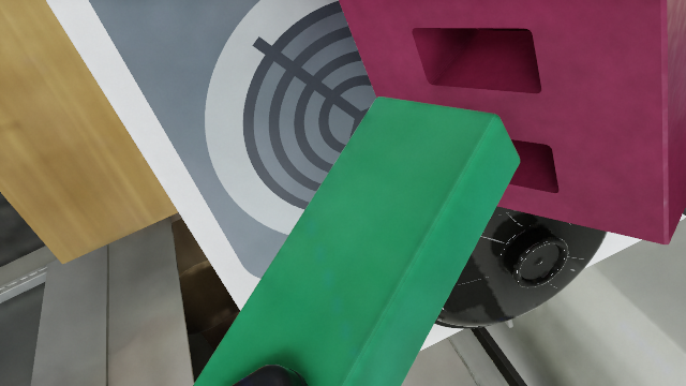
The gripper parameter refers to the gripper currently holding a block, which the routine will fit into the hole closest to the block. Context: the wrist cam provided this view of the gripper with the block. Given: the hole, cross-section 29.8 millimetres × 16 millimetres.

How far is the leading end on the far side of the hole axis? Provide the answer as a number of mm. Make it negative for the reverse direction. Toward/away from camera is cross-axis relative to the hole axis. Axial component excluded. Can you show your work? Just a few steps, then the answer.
Leading end at (447, 124), hole at (474, 59)
Gap along the axis ≈ 24.3 mm
Pushed straight in, it lands at (504, 54)
Its miss has a component of 22.9 px to the near side
Scale that way ≈ 3.47 px/mm
Offset = 22.9 / 3.47 = 6.6 mm
Answer: -6.6

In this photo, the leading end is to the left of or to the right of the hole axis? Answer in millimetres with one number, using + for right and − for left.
4.3

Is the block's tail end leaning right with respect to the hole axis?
yes

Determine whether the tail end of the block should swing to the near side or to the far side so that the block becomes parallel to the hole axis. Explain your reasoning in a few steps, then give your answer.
If it were straight, the block would be seen about 51° from end-on
It's seen about 64° from end-on
Its tail end leans 64 - 51 = 13° to the far side, so its leading end points to the near side
Answer: near side
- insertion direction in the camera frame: [0.58, -0.68, 0.45]
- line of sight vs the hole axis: 45 deg
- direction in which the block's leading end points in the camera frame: [0.51, -0.82, 0.26]
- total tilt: 15 deg
